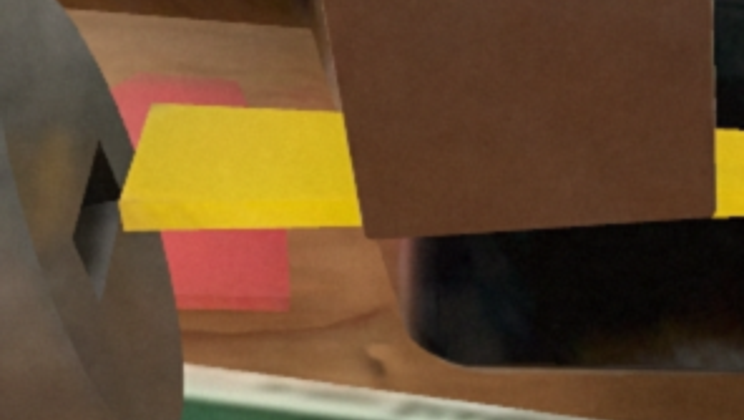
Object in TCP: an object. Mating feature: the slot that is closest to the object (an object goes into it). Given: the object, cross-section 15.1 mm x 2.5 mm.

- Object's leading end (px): (137, 164)
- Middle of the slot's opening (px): (99, 217)
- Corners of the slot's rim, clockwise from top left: (99, 139), (124, 198), (100, 303), (71, 239)
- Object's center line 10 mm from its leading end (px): (270, 166)
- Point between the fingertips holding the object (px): (538, 147)
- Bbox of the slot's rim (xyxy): [71, 139, 124, 303]
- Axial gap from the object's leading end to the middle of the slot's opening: 4 mm
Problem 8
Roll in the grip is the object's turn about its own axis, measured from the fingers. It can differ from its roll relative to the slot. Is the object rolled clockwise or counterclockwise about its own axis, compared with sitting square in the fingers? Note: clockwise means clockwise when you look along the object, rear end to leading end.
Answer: Counterclockwise
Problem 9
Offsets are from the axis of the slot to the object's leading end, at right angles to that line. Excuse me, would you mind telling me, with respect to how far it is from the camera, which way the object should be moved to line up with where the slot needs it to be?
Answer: Farther from the camera
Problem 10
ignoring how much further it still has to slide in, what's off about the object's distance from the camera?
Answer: it's too close
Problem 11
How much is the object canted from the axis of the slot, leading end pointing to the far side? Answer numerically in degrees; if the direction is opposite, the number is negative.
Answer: -0.4
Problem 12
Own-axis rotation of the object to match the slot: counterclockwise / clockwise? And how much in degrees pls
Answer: 6.9° clockwise
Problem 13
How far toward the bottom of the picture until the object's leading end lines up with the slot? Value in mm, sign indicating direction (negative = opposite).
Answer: 4
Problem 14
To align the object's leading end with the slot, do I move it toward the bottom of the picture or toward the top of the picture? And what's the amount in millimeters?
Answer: 4 mm down
